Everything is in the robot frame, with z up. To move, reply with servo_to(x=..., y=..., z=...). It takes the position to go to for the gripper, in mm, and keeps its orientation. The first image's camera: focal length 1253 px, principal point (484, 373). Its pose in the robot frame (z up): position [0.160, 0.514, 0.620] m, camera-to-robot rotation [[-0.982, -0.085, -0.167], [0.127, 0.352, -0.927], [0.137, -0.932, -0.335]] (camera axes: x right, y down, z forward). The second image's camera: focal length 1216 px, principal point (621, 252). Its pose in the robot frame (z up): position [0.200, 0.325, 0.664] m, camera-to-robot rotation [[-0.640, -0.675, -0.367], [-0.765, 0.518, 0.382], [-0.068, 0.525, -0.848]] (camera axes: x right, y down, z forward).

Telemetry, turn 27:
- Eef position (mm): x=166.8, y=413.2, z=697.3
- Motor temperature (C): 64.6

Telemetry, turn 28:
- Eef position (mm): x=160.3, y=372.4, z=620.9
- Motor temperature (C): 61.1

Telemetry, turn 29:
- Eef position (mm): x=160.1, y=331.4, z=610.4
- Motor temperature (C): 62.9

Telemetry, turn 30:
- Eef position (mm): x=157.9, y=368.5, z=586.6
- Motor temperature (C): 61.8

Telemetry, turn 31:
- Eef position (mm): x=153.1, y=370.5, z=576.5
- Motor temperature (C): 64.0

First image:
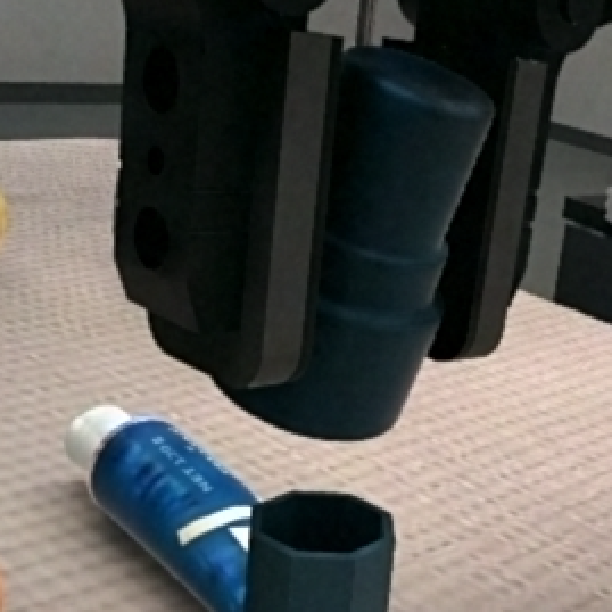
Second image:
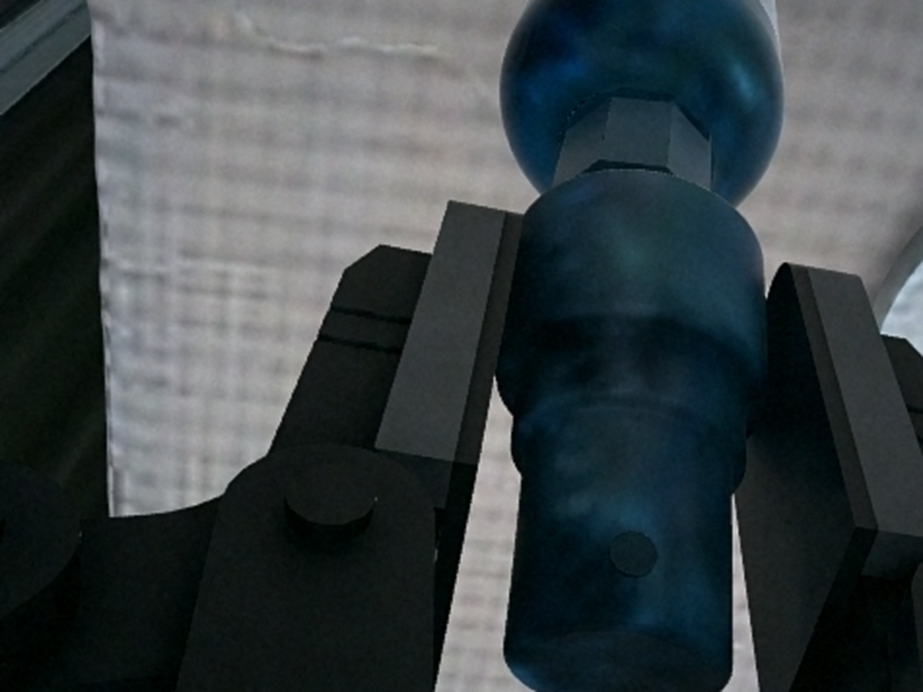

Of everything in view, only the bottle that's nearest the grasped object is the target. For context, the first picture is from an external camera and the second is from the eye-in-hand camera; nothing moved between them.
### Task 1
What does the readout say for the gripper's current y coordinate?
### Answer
370.5

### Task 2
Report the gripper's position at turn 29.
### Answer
x=160.1, y=331.4, z=610.4

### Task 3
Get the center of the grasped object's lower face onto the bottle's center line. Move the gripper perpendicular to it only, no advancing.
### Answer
servo_to(x=149.3, y=376.6, z=576.5)

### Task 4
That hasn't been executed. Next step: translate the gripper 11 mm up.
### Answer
servo_to(x=153.1, y=370.5, z=587.5)
